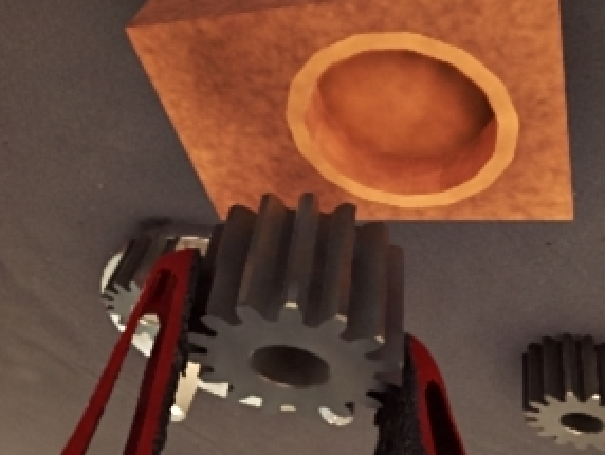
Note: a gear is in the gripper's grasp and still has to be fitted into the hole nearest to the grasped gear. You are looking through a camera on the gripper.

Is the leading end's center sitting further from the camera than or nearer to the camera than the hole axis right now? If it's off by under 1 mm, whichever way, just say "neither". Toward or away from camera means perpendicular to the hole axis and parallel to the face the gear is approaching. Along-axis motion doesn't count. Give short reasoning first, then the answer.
Leading end at (306, 256), hole at (397, 128)
Gap along the axis ≈ 37.2 mm
Pushed straight in, it lands at (340, 141)
Its miss has a component of 27.0 px further from the camera
Scale that way ≈ 2.88 px/mm
Offset = 27.0 / 2.88 = 9.4 mm
Final answer: further

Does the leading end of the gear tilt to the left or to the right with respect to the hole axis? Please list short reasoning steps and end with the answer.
Leading end at (306, 256)
20 mm back along its center line: (293, 341)
If it were straight, that would be at (282, 338)
The difference has a component of 11.8 px to the right
At about 5.17 px/mm, that's 11.8 / 5.17 = 2.3 mm
Its rear end leans asin(2.3 / 20) = 7° that way, so its leading end points to the left
Final answer: left
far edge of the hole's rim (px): (378, 191)
